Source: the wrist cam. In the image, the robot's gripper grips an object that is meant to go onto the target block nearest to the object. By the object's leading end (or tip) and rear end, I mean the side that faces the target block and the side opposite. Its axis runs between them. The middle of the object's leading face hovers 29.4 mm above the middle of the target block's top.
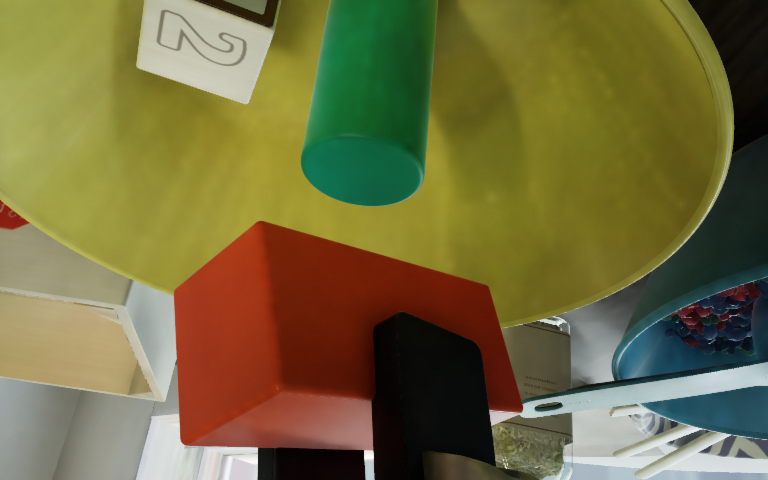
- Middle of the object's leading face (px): (342, 284)
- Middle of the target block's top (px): (361, 174)
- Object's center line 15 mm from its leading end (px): (354, 354)
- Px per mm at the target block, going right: 4.4
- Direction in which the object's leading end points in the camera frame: [-0.17, -0.86, 0.48]
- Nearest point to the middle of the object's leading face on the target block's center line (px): (344, 291)
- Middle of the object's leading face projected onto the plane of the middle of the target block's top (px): (360, 165)
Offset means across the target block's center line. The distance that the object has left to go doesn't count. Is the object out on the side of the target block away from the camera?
No
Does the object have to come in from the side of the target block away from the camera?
No
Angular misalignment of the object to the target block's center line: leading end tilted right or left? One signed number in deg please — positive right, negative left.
-16.0
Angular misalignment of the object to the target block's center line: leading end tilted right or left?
Left
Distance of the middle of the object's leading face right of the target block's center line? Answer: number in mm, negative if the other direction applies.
-0.6
